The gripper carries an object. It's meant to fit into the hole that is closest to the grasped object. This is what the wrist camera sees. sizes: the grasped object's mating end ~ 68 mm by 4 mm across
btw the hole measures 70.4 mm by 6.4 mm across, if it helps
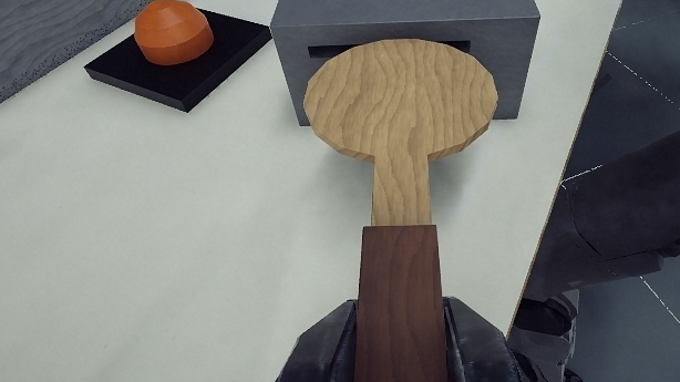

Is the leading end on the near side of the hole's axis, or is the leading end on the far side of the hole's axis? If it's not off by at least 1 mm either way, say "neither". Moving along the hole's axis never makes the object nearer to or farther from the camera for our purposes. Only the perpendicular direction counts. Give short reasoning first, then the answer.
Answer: Leading end at [399, 43], hole at [389, 49]
Gap along the axis ≈ 3.9 mm
Pushed straight in, it lands at [399, 37]
Its miss has a component of 11.7 px to the near side
Scale that way ≈ 1.97 px/mm
Offset = 11.7 / 1.97 = 5.9 mm
=> near side
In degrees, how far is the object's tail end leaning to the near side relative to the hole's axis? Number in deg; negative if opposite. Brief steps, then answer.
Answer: If it were straight, the object would be seen about 34° from end-on
It's seen about 31° from end-on
Its tail end leans 34 - 31 = 3° to the near side, so its leading end points to the far side
=> 3
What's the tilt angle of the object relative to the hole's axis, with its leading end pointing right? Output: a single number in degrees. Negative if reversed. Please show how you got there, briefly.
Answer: Leading end at [399, 43]
50 mm back along its center line: [400, 121]
If it were straight, that would be at [401, 128]
The difference has a component of 0.7 px left
At about 2.96 px/mm, that's 0.7 / 2.96 = 0.2 mm
Its tail end leans asin(0.2 / 50) = 0° that way
=> 0
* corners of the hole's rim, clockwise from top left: [307, 46], [470, 40], [469, 52], [310, 58]
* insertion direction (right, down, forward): [-0.01, -0.74, 0.67]
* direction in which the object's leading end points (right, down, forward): [-0.01, -0.70, 0.71]
